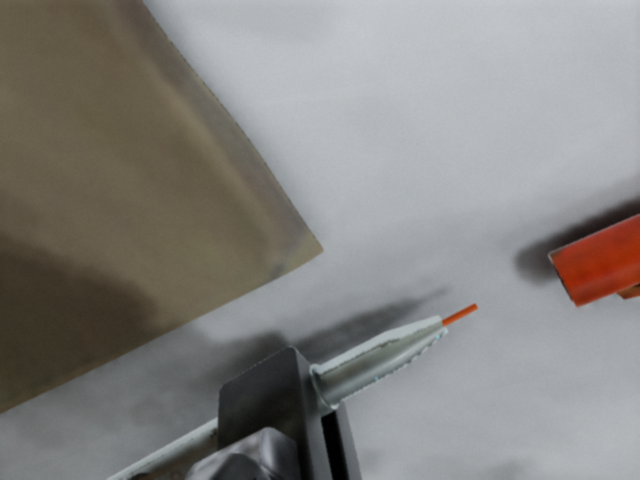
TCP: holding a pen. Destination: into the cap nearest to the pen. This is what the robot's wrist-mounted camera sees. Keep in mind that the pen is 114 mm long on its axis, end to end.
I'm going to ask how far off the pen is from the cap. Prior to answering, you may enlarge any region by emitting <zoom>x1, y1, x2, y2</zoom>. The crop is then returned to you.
<zoom>290, 100, 630, 440</zoom>
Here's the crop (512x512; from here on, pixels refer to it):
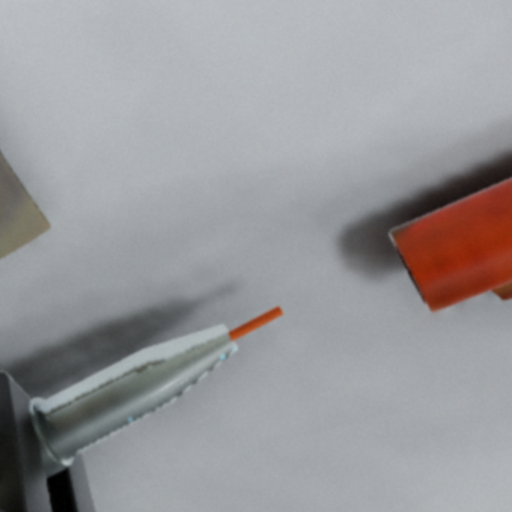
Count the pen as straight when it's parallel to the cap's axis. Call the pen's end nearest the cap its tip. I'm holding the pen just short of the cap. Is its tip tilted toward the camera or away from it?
Away from the camera.
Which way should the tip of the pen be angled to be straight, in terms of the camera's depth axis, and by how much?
Toward the camera, 4°
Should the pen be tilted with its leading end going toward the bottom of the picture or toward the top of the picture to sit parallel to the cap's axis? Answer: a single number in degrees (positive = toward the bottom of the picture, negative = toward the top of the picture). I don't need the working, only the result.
5
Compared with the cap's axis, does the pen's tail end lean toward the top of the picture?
No
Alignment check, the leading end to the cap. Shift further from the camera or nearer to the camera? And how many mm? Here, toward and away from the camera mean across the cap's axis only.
Hard to tell from this view: probably between 2.0 mm nearer and 21.0 mm further. A closer look or another angle would help.
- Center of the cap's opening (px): [409, 271]
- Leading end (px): [281, 309]
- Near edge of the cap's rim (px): [410, 271]
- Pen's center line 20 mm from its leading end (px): [157, 375]
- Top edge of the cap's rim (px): [392, 239]
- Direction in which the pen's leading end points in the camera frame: [0.83, -0.51, -0.22]
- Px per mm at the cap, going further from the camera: 0.3
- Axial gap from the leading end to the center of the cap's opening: 17.3 mm
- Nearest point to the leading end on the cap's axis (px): [290, 321]
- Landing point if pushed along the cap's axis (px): [403, 258]
